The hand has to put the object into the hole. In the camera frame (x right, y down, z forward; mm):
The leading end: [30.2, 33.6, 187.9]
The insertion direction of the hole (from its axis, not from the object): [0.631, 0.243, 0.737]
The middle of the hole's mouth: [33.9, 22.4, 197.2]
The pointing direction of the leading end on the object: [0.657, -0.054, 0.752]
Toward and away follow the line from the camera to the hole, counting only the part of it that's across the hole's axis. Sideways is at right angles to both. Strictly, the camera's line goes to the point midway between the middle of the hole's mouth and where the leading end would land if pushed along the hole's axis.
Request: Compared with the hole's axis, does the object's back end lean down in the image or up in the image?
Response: down
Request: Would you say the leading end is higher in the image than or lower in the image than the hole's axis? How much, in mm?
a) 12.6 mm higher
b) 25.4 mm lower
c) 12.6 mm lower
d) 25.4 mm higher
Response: c
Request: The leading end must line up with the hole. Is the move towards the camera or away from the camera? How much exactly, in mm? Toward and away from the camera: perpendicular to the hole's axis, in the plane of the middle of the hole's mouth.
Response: away, 5.0 mm
